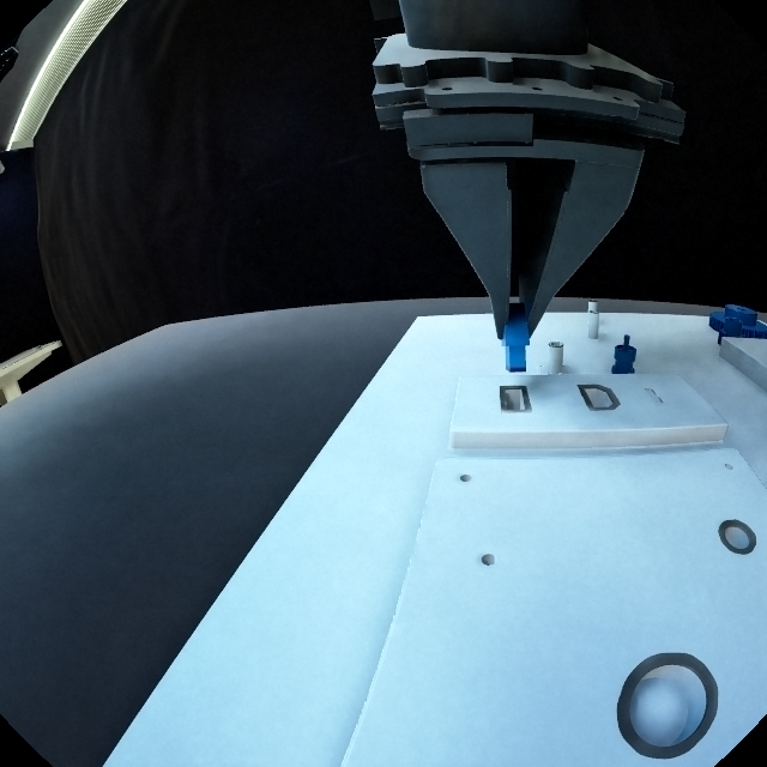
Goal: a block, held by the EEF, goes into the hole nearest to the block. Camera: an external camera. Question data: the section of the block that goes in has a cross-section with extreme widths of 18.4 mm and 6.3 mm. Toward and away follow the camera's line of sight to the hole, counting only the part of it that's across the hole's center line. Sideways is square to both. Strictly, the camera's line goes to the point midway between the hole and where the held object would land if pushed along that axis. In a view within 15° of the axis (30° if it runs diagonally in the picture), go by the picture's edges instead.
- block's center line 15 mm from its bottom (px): [514, 333]
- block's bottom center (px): [515, 370]
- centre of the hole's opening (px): [514, 398]
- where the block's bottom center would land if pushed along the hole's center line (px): [514, 395]
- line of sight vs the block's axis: 86 degrees
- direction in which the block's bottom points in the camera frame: [0.05, 0.99, 0.09]
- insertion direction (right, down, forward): [0.13, 0.91, 0.40]
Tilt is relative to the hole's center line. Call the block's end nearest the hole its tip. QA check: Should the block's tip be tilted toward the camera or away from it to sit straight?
The tip should be tilted 19° away from the camera.
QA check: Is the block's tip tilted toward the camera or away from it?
The tip is tilted 19° toward the camera.
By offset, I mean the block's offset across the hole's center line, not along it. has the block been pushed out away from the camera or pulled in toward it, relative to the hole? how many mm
pushed out away from the camera, 2 mm
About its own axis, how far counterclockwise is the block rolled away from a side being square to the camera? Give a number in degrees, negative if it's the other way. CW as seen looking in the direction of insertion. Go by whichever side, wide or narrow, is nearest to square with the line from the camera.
7
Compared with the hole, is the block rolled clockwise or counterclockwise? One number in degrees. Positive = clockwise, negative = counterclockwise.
-3
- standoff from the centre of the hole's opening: 11 mm
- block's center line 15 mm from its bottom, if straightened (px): [515, 334]
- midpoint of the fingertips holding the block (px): [510, 327]
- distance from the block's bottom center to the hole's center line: 2 mm
